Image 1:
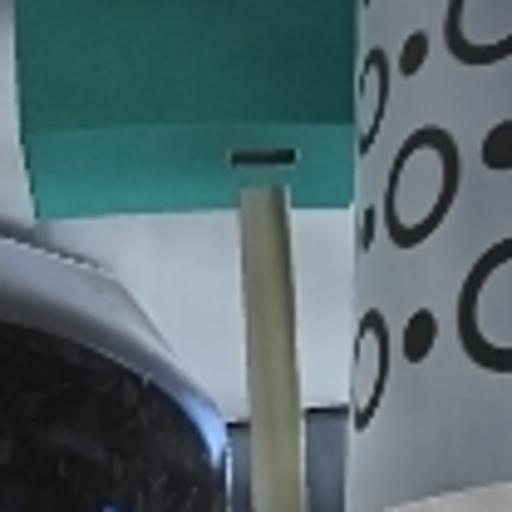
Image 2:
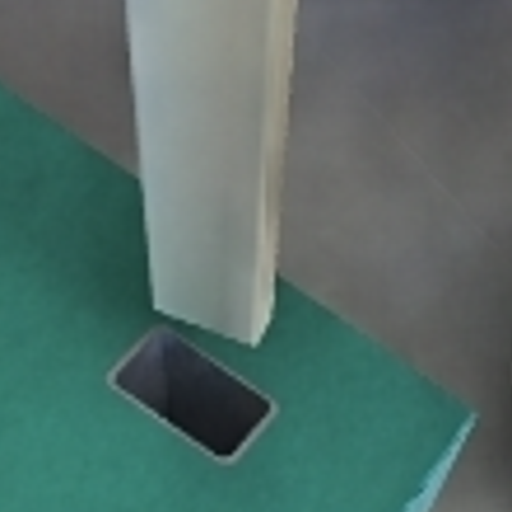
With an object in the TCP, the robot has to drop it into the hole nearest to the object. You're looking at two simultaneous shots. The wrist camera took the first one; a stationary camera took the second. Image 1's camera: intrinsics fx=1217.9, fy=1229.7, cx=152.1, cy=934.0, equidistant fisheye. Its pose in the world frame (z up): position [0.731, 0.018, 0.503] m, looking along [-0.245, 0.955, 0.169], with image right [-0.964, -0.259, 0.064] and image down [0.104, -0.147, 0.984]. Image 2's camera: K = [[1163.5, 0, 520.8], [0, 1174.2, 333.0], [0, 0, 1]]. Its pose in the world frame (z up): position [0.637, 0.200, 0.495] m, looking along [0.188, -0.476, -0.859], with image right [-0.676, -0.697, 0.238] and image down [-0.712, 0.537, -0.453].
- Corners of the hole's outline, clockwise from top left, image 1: x=230, y=151, x=297, y=150, x=292, y=165, x=228, y=166
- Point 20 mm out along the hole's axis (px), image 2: x=191, y=243
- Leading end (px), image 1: x=263, y=190
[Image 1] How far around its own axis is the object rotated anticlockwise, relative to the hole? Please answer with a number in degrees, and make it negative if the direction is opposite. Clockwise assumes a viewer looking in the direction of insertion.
15
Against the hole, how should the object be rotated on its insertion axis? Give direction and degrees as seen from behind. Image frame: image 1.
Clockwise 15°
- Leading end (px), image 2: x=212, y=310
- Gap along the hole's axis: 6.9 mm
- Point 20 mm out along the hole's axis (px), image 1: x=273, y=277
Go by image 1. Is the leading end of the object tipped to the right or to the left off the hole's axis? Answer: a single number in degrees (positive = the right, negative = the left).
1
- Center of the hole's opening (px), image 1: x=262, y=158
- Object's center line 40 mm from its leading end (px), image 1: x=279, y=444
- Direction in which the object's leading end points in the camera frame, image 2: [-0.23, 0.48, 0.85]
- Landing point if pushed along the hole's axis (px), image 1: x=259, y=150
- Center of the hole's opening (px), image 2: x=193, y=393
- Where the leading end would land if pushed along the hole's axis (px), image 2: x=211, y=356
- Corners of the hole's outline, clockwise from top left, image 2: x=161, y=326, x=274, y=405, x=226, y=462, x=110, y=380
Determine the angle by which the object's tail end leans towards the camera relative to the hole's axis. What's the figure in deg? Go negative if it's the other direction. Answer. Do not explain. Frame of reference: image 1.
1
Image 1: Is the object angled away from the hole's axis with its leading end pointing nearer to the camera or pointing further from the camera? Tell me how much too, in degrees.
Further, 1 degree
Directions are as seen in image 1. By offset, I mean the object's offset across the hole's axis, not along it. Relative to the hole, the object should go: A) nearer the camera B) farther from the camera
B
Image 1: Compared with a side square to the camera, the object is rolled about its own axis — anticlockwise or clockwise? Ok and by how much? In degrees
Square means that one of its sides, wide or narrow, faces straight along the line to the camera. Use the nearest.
Unclear from this view: somewhere between 0 degrees and 45 degrees anticlockwise. A closer look or another angle would help.
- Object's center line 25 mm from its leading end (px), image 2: x=215, y=48
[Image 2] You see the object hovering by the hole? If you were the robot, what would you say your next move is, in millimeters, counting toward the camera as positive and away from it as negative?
+2.8 mm
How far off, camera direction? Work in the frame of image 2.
2.8 mm too far from the camera.
